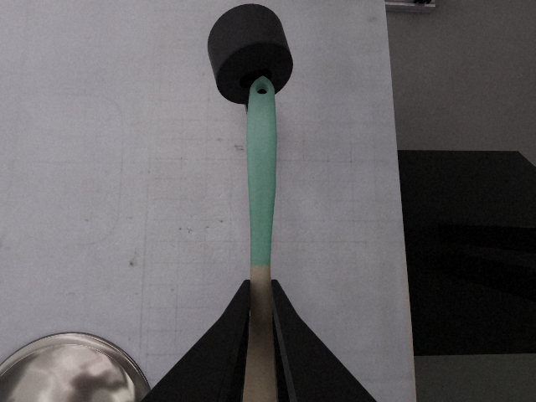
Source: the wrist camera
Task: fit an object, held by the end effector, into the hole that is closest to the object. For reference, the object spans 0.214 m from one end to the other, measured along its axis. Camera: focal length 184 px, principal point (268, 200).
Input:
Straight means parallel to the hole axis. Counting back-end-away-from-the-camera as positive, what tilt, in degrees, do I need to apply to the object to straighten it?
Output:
3.0 degrees
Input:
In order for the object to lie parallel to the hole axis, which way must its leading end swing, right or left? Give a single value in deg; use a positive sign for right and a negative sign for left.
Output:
-15.4
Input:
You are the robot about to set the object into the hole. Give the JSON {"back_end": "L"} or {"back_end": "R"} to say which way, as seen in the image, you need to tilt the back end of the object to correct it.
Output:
{"back_end": "R"}
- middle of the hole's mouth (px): (255, 79)
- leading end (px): (262, 79)
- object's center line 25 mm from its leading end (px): (262, 119)
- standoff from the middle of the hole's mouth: 1 mm
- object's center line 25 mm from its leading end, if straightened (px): (274, 117)
